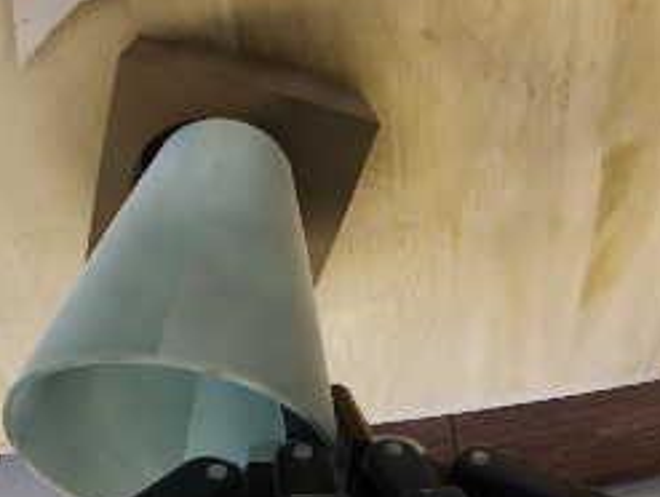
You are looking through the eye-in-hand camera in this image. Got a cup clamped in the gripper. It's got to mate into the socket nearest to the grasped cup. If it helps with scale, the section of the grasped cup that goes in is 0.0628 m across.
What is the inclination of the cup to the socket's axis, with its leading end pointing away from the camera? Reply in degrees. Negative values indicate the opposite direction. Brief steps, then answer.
If it were straight, the cup would be seen about 24° from end-on
It's seen about 34° from end-on
Its back end leans 34 - 24 = 10° farther from the camera, so its leading end points closer to the camera
So: -10

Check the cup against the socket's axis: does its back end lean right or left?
Left

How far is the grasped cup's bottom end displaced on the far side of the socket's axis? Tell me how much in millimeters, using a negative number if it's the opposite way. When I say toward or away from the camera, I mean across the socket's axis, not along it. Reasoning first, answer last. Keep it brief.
Leading end at (223, 177), socket at (208, 193)
Gap along the axis ≈ 11.8 mm
Pushed straight in, it lands at (224, 166)
Its miss has a component of 29.2 px closer to the camera
Scale that way ≈ 2.16 px/mm
Offset = 29.2 / 2.16 = 13.5 mm
So: -13.5

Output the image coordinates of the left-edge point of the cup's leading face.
(155, 168)

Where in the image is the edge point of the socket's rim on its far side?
(200, 260)

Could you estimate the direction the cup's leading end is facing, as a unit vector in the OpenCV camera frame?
[0.13, -0.73, 0.67]

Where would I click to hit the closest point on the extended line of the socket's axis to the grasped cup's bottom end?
(206, 206)
